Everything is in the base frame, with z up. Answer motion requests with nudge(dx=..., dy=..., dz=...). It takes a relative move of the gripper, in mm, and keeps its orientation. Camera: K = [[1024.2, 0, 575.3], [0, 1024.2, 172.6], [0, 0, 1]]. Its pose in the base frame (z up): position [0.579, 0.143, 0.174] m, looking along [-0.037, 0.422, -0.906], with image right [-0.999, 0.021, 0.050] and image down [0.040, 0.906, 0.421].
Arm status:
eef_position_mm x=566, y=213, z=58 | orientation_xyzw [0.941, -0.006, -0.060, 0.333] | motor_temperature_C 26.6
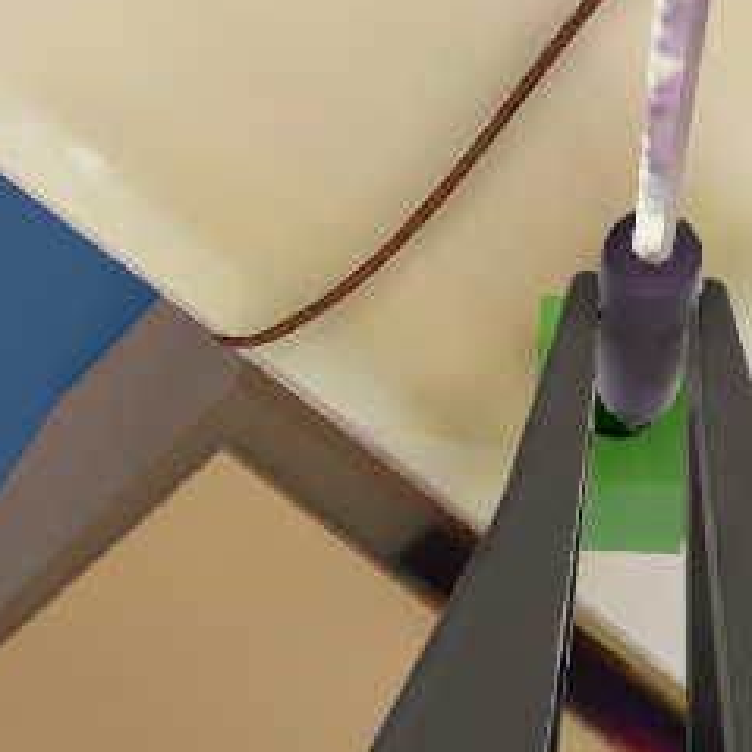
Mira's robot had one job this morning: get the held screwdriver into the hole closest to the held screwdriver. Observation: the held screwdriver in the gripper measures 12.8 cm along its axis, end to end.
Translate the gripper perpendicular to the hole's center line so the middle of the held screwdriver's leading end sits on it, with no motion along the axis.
nudge(dx=3, dy=0, dz=0)

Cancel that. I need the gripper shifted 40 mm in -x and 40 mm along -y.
nudge(dx=-40, dy=-40, dz=0)
